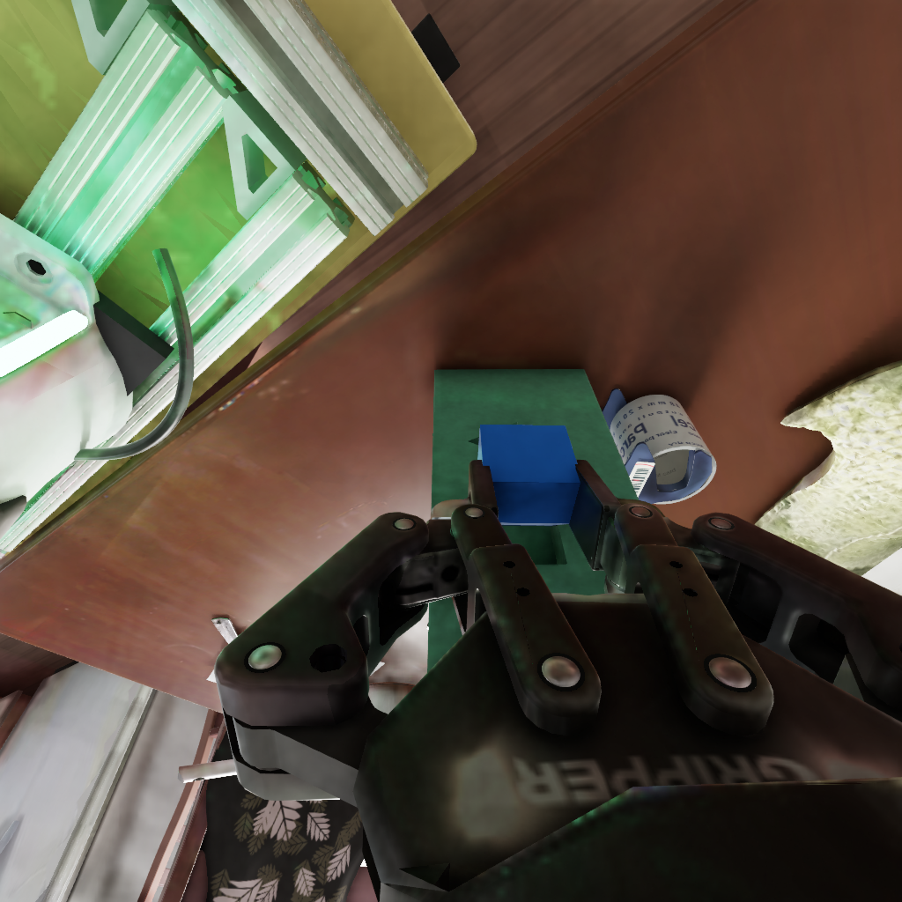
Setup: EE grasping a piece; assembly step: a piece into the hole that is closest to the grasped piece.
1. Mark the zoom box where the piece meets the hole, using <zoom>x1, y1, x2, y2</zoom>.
<zoom>430, 390, 680, 640</zoom>
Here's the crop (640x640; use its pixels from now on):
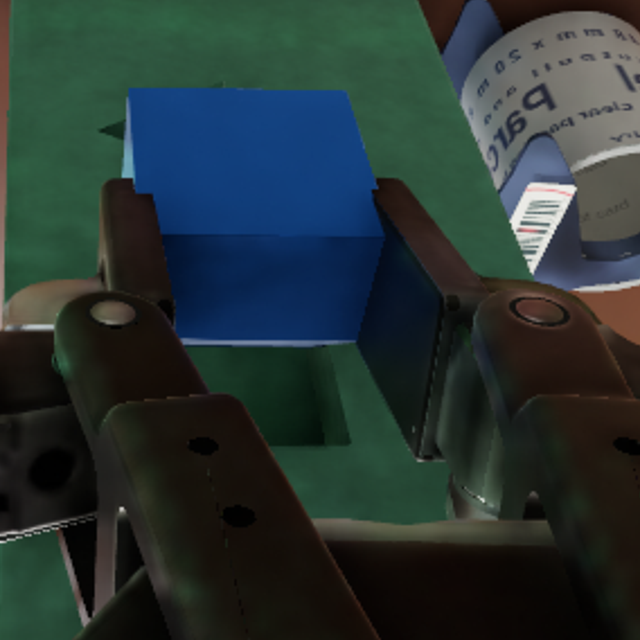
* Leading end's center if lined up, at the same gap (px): (236, 243)
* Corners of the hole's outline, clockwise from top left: (104, 273), (311, 271), (351, 445), (115, 447)
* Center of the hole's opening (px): (220, 353)
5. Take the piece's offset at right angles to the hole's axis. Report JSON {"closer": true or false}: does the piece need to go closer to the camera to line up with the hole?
{"closer": false}
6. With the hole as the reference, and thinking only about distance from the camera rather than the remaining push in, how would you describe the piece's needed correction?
Further from the camera
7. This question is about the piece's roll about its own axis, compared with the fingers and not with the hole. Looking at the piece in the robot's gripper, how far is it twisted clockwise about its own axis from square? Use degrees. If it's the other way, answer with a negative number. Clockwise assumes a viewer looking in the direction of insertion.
1
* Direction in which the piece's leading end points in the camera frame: [-0.01, 0.78, 0.62]
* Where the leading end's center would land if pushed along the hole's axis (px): (215, 392)
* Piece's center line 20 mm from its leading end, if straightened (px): (247, 183)
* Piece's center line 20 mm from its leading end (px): (247, 177)
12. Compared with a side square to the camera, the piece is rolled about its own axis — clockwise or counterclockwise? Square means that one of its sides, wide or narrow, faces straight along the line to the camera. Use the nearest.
Counterclockwise
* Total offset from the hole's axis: 8.1 mm
